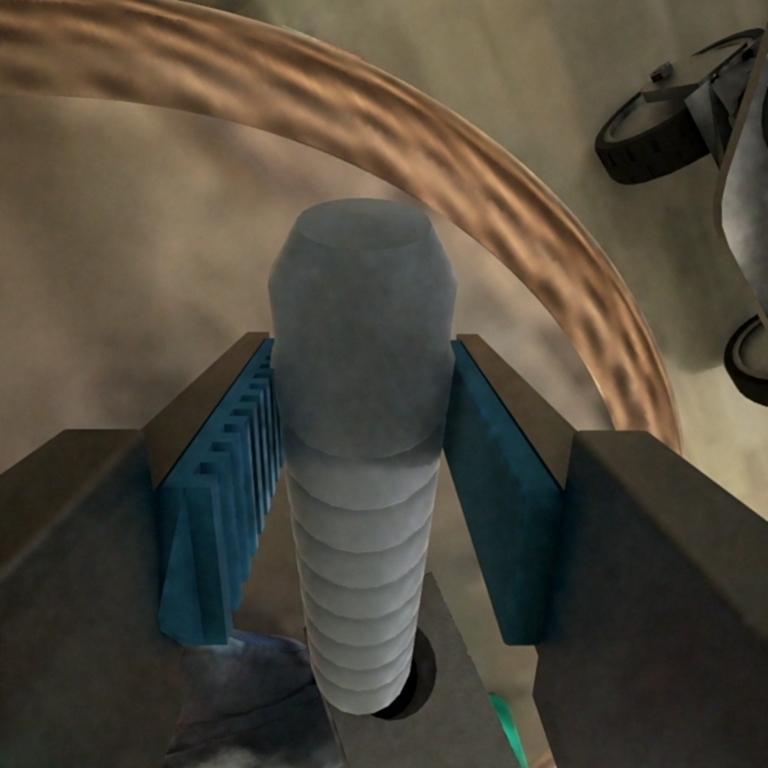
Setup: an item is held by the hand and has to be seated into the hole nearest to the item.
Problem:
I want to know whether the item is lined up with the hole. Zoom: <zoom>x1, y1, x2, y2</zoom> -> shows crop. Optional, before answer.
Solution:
<zoom>160, 358, 570, 768</zoom>
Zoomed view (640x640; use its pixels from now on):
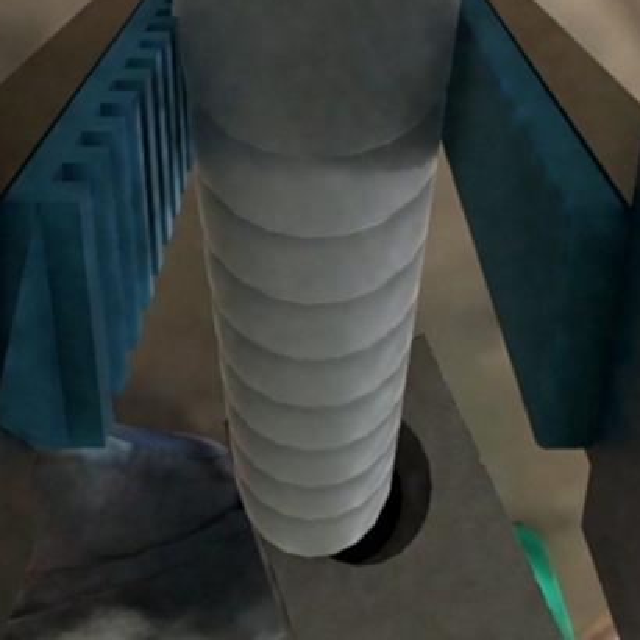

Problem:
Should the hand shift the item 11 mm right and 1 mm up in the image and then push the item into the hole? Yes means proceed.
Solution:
No. Tilt the item's tail end 4 deg right and 18 deg down in the image, pivoting on its leading end. Then make that move, and guide it straight in.

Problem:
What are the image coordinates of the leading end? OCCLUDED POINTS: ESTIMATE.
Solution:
[314, 473]

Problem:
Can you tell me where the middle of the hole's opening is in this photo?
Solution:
[361, 480]

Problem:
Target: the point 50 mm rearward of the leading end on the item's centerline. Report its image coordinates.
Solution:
[315, 305]

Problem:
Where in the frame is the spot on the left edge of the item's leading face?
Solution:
[239, 475]

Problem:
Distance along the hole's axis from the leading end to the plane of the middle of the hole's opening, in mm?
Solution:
Unclear from nearly end-on: probably 13 to 32 mm. A look from the side would help.

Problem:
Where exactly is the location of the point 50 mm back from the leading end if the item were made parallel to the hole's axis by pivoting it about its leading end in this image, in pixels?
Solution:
[343, 433]

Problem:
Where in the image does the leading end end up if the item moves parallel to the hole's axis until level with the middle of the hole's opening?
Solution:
[306, 484]
